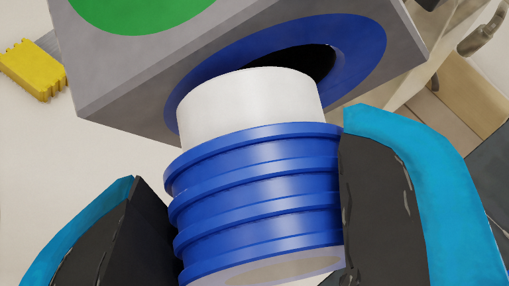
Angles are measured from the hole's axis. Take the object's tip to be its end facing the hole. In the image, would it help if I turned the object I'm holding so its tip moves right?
No
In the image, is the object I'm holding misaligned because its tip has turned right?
Yes
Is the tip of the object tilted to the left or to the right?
The tip is tilted to the right.
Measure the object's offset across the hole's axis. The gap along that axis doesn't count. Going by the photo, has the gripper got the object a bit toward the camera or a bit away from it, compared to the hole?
A bit toward the camera, 12.5 mm.
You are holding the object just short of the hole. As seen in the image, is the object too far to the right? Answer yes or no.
No
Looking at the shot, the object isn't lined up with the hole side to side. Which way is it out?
Left
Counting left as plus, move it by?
-7.9 mm
